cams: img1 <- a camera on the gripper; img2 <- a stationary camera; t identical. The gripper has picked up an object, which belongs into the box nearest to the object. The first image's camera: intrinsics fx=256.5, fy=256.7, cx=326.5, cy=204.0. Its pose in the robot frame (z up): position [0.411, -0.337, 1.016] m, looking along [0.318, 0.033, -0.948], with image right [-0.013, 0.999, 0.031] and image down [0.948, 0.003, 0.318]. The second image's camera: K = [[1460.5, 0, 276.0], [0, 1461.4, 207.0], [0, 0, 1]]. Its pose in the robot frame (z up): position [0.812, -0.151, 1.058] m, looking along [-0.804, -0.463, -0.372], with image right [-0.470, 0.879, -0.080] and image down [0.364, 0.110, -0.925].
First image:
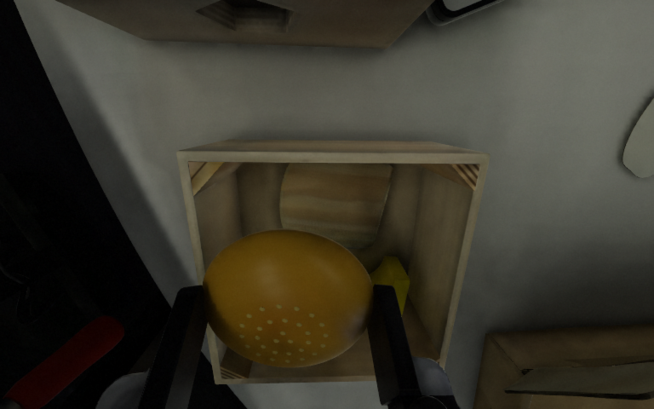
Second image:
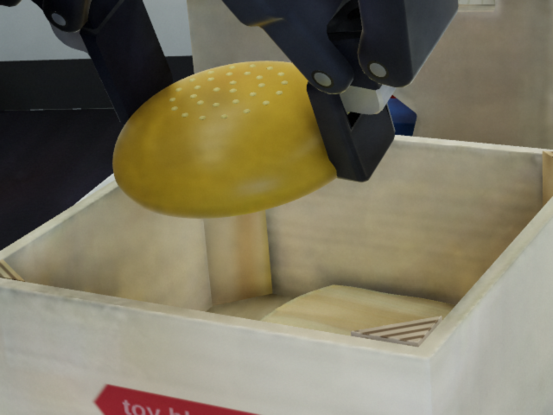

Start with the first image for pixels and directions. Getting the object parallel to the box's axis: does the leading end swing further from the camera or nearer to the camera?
further
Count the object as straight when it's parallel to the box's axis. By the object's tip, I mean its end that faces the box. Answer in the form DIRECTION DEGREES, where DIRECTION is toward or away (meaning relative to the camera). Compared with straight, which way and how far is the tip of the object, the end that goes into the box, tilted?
toward 9
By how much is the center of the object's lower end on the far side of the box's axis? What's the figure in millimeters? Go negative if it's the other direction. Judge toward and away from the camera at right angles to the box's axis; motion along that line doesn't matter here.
-5.0
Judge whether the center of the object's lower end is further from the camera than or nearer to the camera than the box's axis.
nearer
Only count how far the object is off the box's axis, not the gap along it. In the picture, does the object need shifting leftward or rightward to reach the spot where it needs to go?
It needs shifting rightward.
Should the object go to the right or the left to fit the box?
It should go to the right.
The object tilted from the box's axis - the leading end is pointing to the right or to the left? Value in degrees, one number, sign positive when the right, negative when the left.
2
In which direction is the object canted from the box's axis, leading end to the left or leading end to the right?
right
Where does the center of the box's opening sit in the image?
(332, 286)
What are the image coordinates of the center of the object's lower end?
(290, 293)
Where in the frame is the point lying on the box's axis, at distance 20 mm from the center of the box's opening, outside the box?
(335, 315)
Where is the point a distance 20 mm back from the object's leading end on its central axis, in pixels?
(283, 334)
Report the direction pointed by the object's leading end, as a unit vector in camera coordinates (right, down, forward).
[0.00, -0.47, 0.88]
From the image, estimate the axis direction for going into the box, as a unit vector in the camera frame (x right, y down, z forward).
[-0.03, -0.32, 0.95]
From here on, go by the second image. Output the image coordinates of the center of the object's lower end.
(242, 156)
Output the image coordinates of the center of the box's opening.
(298, 213)
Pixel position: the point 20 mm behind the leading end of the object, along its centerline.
(228, 92)
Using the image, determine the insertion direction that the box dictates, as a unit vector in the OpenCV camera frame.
[0.08, 0.92, 0.37]
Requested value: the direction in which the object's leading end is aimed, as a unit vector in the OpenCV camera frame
[0.18, 0.86, 0.48]
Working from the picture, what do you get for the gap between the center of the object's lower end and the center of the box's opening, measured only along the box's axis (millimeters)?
12.4 mm
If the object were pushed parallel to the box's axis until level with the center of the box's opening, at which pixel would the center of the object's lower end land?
(246, 198)
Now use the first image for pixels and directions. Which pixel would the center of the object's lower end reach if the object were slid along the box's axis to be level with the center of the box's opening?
(293, 276)
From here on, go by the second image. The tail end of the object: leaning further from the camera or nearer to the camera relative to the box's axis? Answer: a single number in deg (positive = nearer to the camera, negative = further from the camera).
7
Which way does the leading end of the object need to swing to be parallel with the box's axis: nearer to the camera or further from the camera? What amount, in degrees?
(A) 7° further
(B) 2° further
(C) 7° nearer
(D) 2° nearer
C
